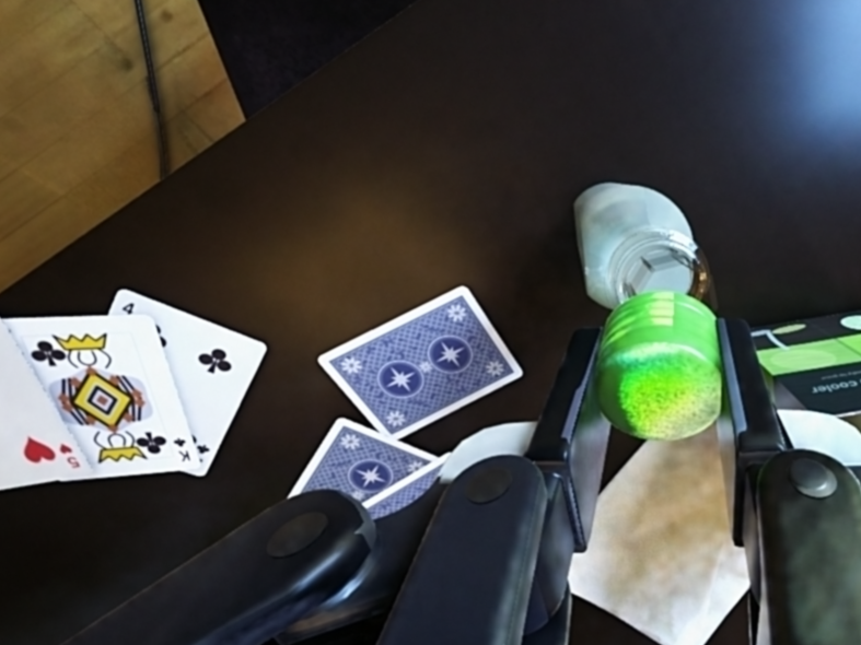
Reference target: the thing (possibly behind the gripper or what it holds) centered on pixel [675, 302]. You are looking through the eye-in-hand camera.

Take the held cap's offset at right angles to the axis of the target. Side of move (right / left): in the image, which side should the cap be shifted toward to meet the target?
Right
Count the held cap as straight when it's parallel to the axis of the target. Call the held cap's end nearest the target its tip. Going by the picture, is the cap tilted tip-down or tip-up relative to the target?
tip-up
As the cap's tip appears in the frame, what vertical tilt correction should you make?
Tip tilted down
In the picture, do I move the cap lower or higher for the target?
Move it higher in the picture.
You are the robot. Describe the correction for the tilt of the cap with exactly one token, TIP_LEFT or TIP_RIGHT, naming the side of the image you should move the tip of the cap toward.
TIP_LEFT
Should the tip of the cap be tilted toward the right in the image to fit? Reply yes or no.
no
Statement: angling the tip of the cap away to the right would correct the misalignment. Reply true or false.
false
